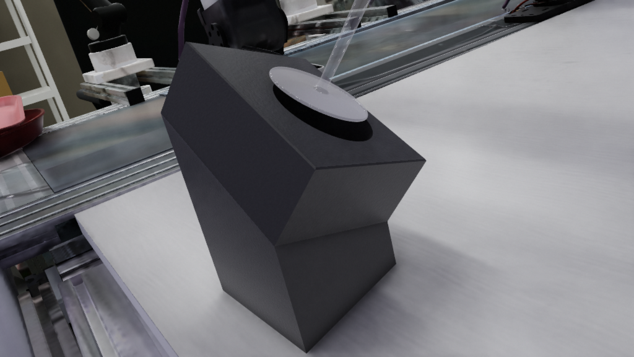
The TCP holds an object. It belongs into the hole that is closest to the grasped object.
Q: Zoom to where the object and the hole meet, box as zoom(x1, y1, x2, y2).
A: zoom(160, 0, 420, 260)
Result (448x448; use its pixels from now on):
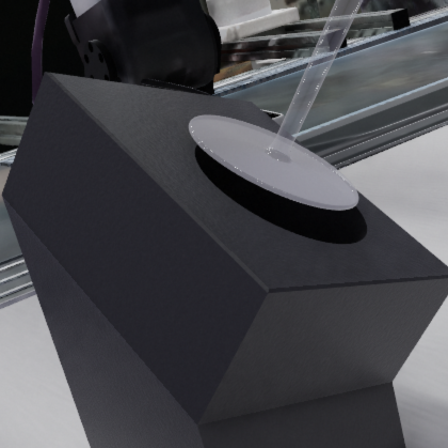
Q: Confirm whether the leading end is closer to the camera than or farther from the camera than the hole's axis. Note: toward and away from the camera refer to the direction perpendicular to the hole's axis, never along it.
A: Farther
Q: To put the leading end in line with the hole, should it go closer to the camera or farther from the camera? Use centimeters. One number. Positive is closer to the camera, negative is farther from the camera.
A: 0.7
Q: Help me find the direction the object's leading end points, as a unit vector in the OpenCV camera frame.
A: [-0.41, 0.82, 0.40]
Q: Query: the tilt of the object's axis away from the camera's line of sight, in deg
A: 74°
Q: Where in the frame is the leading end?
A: [273, 163]
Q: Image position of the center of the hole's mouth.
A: [282, 188]
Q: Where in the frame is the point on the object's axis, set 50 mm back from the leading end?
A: [346, 8]
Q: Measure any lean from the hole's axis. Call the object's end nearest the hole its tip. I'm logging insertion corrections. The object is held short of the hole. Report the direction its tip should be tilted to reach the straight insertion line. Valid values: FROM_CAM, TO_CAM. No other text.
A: FROM_CAM
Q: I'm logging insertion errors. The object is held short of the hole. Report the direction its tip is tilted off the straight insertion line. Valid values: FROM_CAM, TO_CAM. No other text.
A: TO_CAM
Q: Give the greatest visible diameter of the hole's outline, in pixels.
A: 191 px
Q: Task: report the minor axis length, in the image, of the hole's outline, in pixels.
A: 65 px
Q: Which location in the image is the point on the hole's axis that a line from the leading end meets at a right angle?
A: [287, 178]
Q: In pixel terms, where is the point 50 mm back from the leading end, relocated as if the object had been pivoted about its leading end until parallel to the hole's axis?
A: [349, 11]
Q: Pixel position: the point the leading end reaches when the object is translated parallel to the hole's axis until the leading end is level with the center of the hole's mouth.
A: [269, 172]
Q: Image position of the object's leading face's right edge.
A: [357, 203]
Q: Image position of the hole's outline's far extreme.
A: [295, 161]
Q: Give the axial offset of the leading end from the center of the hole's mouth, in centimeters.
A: 0.3 cm
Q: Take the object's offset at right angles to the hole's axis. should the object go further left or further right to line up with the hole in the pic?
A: further right
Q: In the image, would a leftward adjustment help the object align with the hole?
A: No
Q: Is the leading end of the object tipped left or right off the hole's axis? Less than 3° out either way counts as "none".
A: none
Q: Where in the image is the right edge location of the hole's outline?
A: [366, 232]
